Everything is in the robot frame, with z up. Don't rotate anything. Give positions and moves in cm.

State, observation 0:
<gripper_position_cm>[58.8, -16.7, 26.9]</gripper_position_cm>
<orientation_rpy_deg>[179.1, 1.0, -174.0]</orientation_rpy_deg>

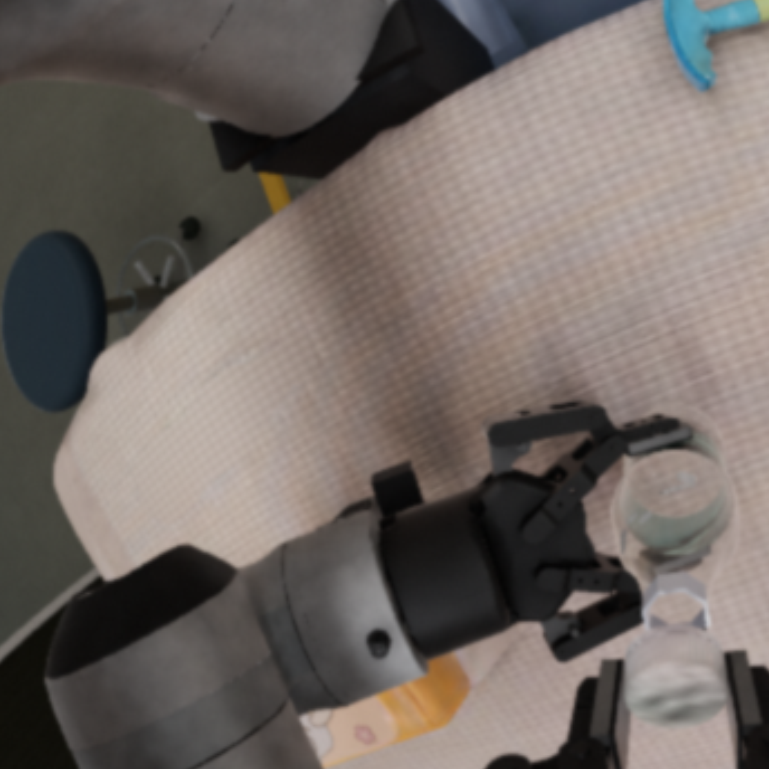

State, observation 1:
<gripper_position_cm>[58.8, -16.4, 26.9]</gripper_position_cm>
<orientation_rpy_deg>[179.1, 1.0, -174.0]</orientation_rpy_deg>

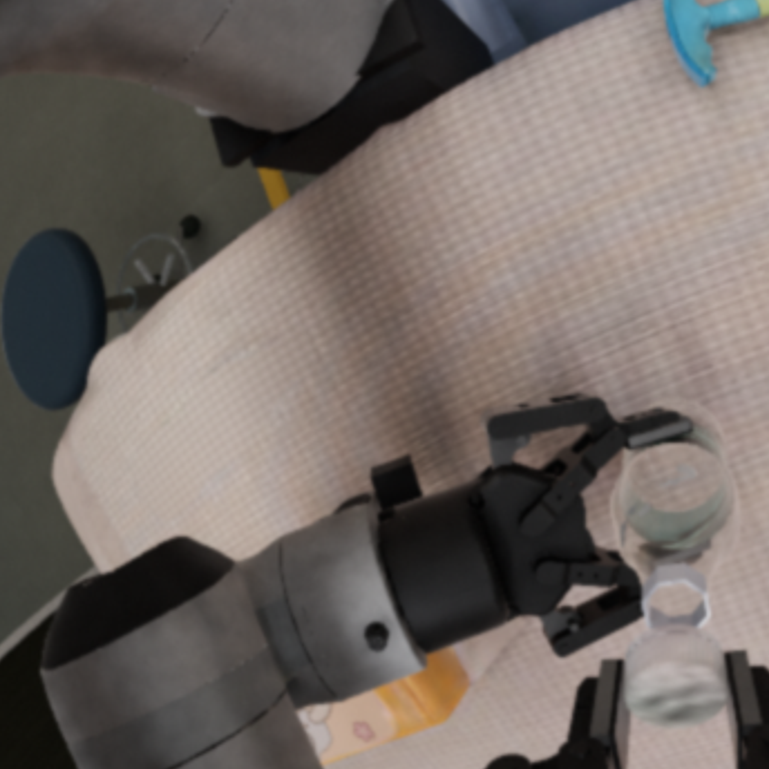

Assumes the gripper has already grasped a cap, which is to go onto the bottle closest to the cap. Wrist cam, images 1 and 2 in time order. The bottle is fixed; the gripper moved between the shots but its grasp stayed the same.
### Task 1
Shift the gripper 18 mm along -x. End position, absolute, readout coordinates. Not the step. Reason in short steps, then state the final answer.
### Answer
Now at [58.8, -16.4, 26.9]
Move by [-1.8, 0.0, 0.0]
x: 58.8 - 1.8 = 57.0
y: -16.4 + 0.0 = -16.4
z: 26.9 + 0.0 = 26.9
Answer: [57.0, -16.4, 26.9]
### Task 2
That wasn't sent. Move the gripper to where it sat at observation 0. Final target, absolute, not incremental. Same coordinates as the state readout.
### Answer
[58.8, -16.7, 26.9]
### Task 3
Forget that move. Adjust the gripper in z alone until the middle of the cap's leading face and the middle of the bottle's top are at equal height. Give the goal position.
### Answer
[58.8, -16.4, 23.2]
